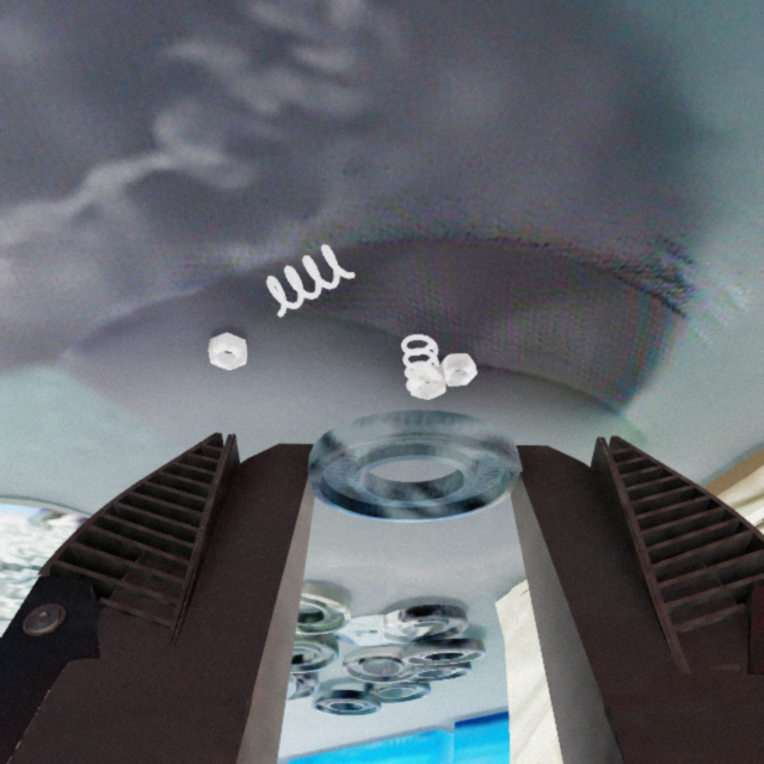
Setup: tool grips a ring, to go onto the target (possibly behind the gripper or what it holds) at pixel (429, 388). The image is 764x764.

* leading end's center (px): [412, 461]
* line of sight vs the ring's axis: 65°
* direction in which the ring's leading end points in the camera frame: [0.00, -0.84, 0.55]
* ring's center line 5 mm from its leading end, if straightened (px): [414, 480]
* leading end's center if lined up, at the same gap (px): [440, 463]
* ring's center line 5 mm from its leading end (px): [413, 482]
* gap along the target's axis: 23.1 mm
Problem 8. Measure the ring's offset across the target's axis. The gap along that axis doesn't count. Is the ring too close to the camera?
Yes.
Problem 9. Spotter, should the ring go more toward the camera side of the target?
No
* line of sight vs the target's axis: 49°
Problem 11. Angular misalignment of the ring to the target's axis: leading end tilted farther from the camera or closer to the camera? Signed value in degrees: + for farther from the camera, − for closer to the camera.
-8
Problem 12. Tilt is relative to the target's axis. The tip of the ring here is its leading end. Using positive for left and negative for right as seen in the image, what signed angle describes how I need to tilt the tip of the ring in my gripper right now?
4°
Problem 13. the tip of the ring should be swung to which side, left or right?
left
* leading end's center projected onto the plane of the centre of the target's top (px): [404, 386]
